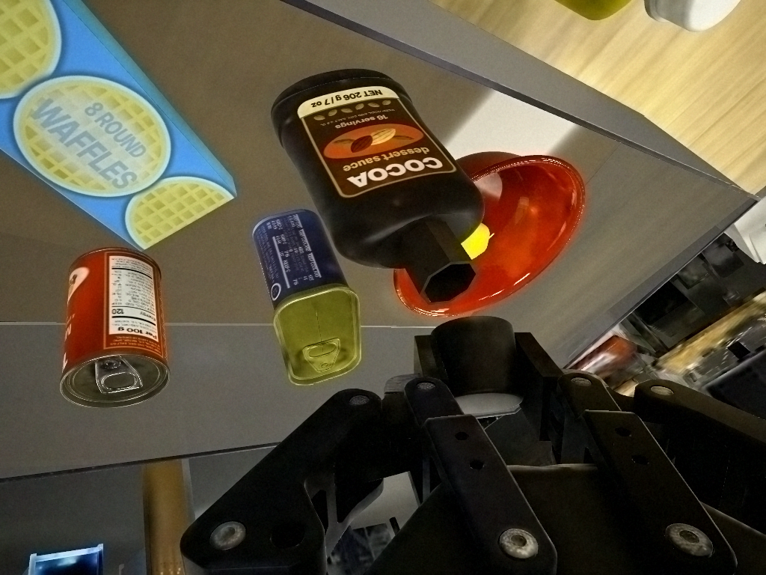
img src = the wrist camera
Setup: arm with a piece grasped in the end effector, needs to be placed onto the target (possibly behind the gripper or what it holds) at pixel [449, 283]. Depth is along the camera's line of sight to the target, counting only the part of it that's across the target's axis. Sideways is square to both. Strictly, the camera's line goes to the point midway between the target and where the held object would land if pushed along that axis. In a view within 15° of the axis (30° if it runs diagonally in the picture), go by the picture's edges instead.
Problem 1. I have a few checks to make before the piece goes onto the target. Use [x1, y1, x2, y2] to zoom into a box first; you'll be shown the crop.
[350, 210, 590, 450]
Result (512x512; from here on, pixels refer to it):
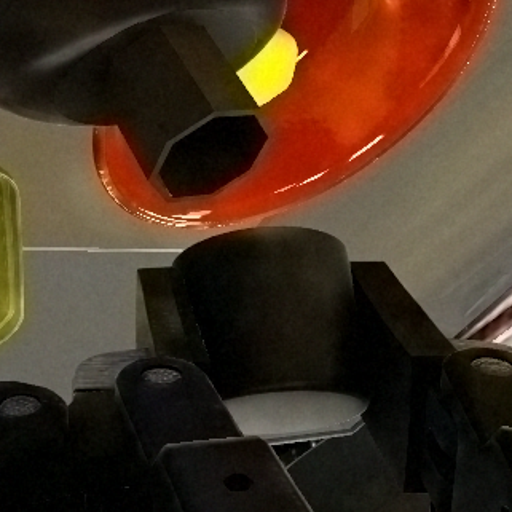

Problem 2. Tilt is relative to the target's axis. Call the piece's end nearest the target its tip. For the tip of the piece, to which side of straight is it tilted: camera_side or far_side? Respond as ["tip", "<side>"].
["tip", "camera_side"]

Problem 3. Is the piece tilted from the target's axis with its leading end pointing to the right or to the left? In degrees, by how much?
22° right

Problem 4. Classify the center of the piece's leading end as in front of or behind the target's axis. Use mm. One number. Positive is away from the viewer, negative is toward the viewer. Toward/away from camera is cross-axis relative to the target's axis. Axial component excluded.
5

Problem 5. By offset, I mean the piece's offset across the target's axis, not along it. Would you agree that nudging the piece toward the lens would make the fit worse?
No

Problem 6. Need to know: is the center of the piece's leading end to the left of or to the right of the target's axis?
Left

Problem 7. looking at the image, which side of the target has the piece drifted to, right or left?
left

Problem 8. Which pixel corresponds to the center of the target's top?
(212, 158)

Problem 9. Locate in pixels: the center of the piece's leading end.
(257, 261)

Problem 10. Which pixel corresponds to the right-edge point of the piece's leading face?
(347, 246)

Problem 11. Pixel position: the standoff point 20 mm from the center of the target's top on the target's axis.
(265, 243)

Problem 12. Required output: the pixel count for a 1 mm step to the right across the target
5.6

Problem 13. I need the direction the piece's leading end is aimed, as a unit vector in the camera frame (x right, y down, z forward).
[-0.02, -0.88, 0.48]

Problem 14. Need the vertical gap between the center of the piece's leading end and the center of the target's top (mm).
20

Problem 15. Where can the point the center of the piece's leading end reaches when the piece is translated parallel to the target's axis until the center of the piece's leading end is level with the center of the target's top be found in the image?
(207, 178)

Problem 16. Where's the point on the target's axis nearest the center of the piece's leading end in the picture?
(264, 242)

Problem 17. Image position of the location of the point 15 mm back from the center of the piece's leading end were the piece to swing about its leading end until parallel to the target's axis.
(300, 333)
